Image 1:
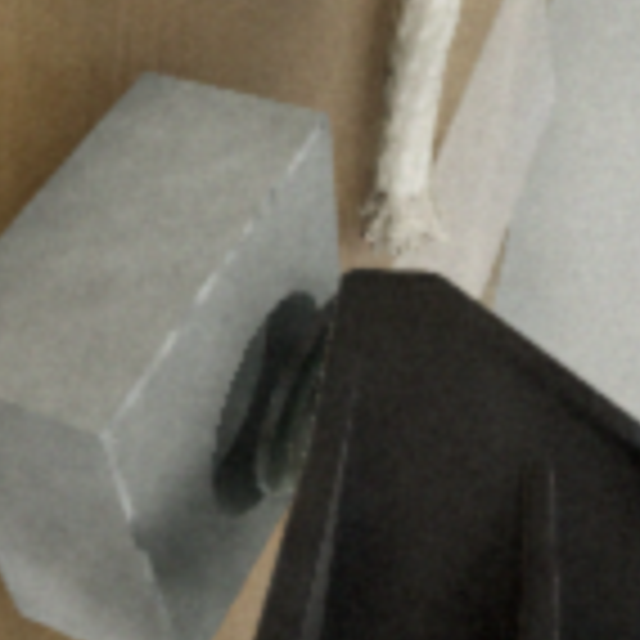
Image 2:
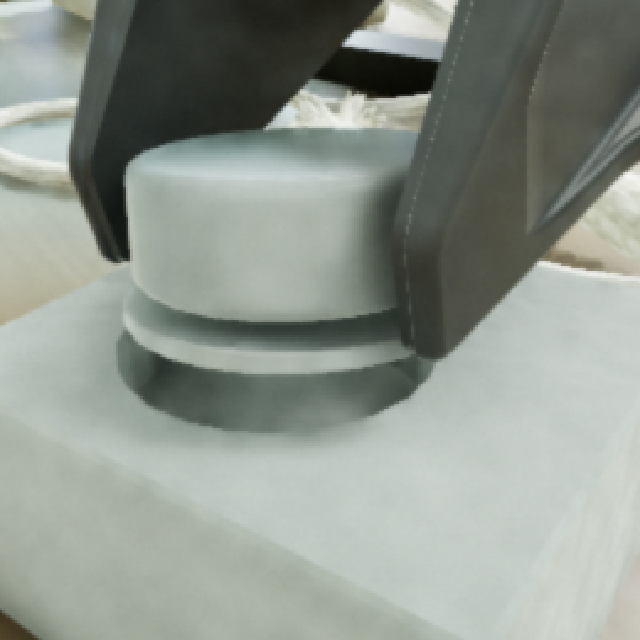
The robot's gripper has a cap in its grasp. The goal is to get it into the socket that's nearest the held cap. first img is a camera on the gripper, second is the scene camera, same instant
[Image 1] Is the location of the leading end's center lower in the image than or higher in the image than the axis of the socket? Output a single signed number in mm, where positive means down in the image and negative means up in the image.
-5
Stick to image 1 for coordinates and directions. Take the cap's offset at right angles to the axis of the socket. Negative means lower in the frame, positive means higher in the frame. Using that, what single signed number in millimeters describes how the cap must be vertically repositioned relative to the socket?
-5 mm
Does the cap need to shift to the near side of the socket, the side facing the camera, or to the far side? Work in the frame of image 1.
far
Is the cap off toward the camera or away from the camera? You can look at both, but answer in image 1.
toward the camera
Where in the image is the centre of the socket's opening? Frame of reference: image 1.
(270, 404)
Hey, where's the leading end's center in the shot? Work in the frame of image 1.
(317, 383)
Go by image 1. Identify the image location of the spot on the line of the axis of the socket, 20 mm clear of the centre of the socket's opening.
(411, 450)
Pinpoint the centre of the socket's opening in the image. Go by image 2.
(275, 338)
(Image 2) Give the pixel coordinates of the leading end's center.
(294, 305)
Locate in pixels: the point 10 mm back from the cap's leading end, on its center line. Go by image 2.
(291, 195)
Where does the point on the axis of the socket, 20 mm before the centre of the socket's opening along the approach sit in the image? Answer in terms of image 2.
(273, 137)
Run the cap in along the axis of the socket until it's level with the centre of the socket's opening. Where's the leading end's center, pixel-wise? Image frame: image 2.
(294, 362)
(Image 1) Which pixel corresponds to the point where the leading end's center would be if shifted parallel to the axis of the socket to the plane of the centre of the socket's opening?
(276, 370)
